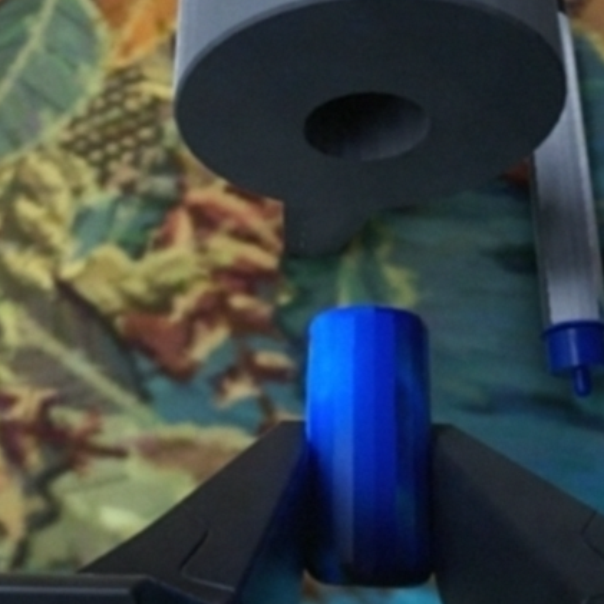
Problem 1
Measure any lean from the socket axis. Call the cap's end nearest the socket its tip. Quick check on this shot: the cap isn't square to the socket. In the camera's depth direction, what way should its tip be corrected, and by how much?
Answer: Toward the camera, 2°

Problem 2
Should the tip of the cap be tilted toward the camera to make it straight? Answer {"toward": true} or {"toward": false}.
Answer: {"toward": true}

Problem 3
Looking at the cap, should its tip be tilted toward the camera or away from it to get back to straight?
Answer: toward

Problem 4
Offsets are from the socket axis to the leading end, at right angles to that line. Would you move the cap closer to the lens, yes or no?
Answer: No

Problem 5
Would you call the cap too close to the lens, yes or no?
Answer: Yes
